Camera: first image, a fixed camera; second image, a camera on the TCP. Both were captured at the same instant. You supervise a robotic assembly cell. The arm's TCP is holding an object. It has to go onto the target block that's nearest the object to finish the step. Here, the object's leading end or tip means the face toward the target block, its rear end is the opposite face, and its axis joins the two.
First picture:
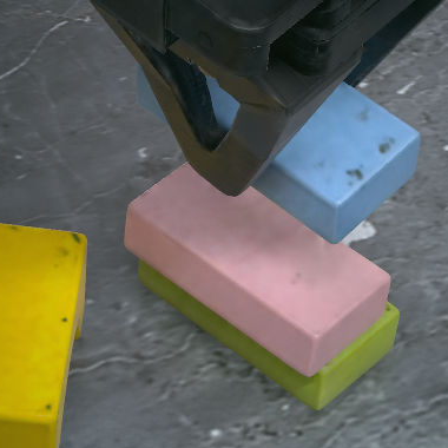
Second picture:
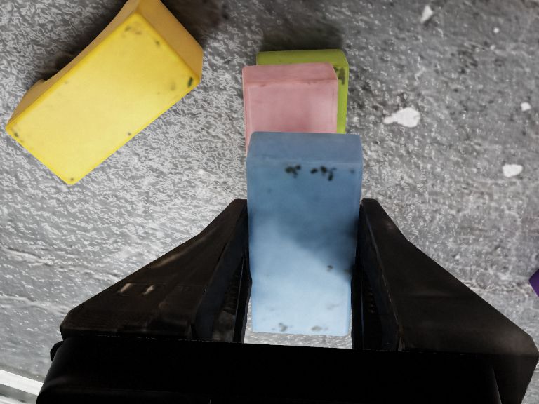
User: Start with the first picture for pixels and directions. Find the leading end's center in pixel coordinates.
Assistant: (274, 139)
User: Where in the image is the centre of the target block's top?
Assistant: (258, 238)
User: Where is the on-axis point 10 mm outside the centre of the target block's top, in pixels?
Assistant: (263, 209)
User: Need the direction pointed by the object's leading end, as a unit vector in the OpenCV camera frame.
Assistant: [-0.03, 0.60, 0.80]
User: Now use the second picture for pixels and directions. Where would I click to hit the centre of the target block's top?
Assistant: (291, 166)
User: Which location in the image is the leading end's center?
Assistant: (303, 223)
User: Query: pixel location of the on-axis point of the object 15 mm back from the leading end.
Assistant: (301, 257)
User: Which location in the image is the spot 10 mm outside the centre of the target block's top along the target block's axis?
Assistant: (295, 182)
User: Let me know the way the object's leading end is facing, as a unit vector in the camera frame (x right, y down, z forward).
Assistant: [0.08, -0.58, 0.81]
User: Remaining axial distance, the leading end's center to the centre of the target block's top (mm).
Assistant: 32.6 mm
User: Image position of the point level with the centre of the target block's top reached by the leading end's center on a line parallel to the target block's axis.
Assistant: (292, 166)
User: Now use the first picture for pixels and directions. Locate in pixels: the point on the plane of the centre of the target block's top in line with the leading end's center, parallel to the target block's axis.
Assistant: (258, 238)
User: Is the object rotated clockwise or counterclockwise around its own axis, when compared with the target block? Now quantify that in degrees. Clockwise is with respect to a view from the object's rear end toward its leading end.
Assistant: Clockwise, 1 degree
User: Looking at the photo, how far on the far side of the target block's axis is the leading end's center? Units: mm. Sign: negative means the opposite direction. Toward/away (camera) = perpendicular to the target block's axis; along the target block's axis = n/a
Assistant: 0.1
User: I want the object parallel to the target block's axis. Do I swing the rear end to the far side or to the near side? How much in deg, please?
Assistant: Far side, 8 degrees
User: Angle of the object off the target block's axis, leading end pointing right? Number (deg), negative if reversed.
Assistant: 3
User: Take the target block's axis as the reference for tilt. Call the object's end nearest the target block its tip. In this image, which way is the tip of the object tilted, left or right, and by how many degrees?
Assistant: Right, 3 degrees
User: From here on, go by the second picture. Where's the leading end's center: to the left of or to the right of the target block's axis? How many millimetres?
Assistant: Right, 0.1 mm
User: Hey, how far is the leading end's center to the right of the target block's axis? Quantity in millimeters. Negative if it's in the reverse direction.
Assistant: 0.1
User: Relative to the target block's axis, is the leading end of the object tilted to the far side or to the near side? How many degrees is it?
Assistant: 0 degrees
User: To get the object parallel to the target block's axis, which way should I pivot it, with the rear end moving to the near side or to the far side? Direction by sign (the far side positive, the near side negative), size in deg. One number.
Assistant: 0
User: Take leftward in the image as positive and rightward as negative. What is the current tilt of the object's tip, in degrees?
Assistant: -9°
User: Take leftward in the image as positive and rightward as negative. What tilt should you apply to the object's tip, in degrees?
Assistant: 9°
